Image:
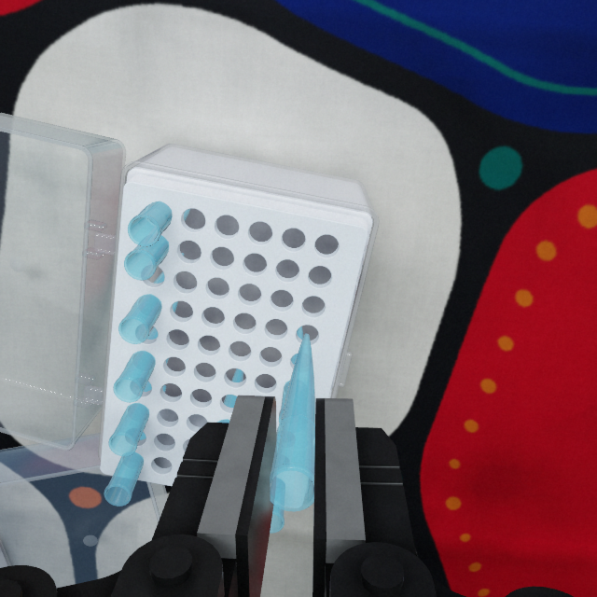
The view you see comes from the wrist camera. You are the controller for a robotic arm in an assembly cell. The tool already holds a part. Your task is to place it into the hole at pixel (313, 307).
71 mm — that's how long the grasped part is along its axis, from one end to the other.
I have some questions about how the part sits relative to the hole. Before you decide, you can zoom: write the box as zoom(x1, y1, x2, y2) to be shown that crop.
zoom(230, 250, 400, 420)
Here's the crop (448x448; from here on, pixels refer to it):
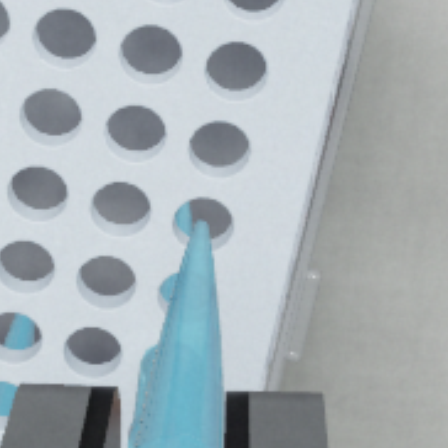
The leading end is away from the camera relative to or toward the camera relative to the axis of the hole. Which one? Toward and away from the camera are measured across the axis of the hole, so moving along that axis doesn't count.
toward
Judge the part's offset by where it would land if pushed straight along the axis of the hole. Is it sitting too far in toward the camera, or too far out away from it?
Too far in toward the camera
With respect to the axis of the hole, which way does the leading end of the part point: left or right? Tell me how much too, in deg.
right, 0.8°
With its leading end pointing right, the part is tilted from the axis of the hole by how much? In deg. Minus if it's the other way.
0.8
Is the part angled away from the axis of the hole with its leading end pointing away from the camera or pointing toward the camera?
away
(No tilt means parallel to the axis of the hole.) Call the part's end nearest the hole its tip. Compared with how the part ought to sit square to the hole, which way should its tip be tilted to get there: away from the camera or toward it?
Toward it
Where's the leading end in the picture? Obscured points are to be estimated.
[201, 226]
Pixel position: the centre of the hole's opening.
[219, 150]
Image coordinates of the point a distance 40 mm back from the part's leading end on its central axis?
[183, 407]
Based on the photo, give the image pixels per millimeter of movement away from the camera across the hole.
7.4
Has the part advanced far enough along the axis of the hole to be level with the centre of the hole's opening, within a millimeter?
no
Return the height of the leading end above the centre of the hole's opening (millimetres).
29 mm
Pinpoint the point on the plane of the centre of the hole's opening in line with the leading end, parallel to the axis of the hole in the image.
[207, 122]
